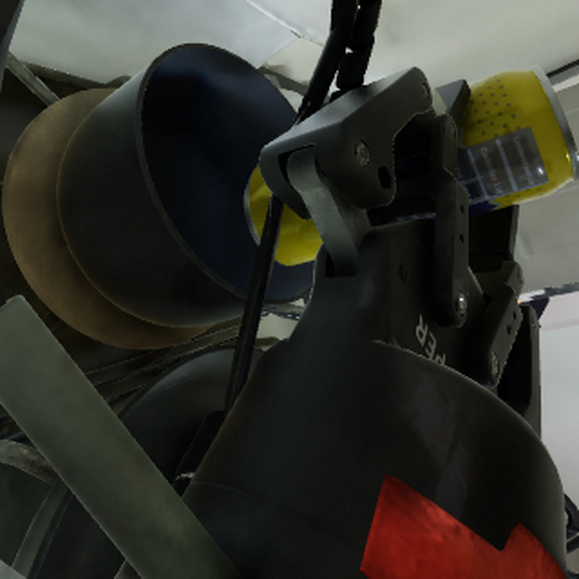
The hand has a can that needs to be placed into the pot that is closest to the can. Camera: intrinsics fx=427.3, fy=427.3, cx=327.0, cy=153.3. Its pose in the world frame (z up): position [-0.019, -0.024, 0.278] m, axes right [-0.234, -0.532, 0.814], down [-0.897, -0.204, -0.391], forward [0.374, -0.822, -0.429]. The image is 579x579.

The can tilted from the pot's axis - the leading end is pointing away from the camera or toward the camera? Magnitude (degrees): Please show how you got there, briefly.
Leading end at (269, 216)
50 mm back along its center line: (352, 189)
If it were straight, that would be at (346, 183)
The difference has a component of 3.6 px away from the camera
At about 0.85 px/mm, that's 3.6 / 0.85 = 4.2 mm
Its rear end leans asin(4.2 / 50) = 5° that way, so its leading end points toward the camera
Final answer: 5° toward
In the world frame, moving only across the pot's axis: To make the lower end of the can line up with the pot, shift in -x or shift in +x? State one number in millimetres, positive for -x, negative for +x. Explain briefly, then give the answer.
Move down in the image ≈ -29.7 mm, along [-0.92, -0.40, 0.00]
Move away from the camera ≈ 26.3 mm, along [0.40, -0.92, 0.00]
x: -29.7 × -0.92 + 26.3 × 0.4 = 37.8 mm
Final answer: -37.8
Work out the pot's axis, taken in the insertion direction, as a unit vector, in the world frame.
[0.00, 0.00, -1.00]
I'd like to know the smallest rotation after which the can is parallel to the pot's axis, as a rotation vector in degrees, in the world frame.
[-6, 3, 0]
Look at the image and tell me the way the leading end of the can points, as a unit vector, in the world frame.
[0.04, 0.11, -0.99]
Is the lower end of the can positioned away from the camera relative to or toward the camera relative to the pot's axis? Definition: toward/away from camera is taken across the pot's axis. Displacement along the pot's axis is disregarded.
Toward
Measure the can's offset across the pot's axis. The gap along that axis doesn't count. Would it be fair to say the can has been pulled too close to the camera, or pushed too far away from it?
pulled
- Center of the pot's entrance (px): (257, 164)
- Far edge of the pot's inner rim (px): (313, 144)
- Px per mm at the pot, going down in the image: 1.6
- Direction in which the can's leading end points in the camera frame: [-0.88, 0.33, 0.35]
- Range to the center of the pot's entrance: 26.5 cm
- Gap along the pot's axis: 10.6 mm
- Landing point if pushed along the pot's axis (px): (255, 222)
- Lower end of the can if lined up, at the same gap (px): (271, 158)
